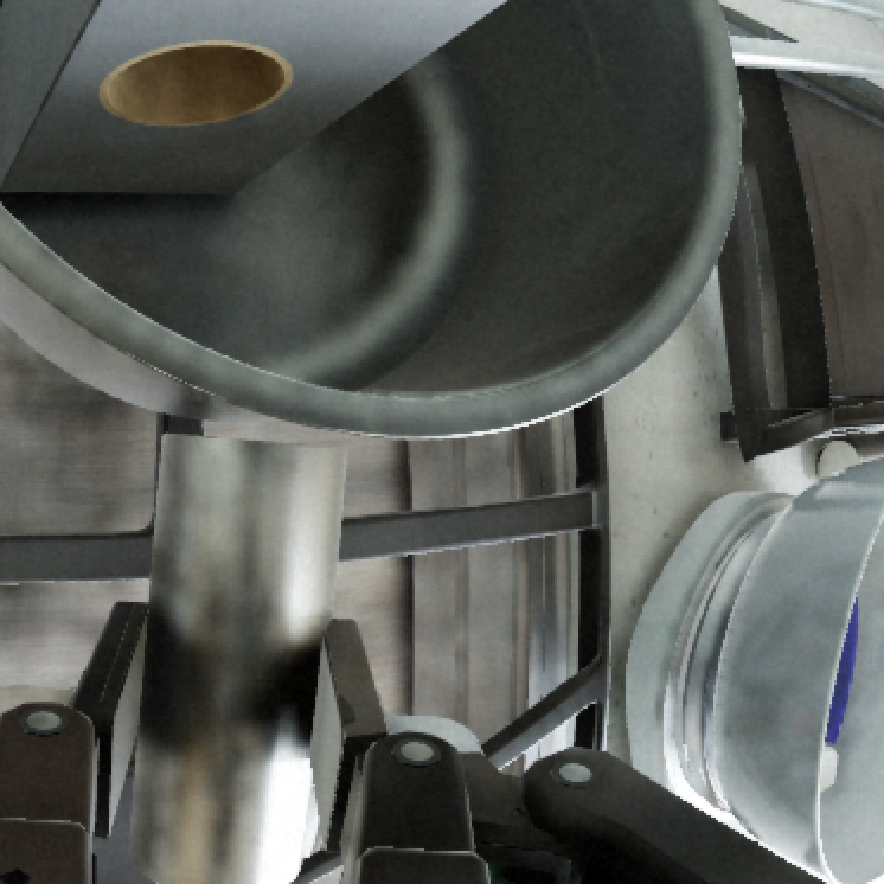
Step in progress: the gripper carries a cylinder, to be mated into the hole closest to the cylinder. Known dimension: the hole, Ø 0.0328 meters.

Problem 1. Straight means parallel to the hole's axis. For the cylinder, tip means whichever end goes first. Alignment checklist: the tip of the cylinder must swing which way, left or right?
left
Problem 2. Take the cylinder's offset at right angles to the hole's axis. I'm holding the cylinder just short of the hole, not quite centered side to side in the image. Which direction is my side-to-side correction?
Leftward.
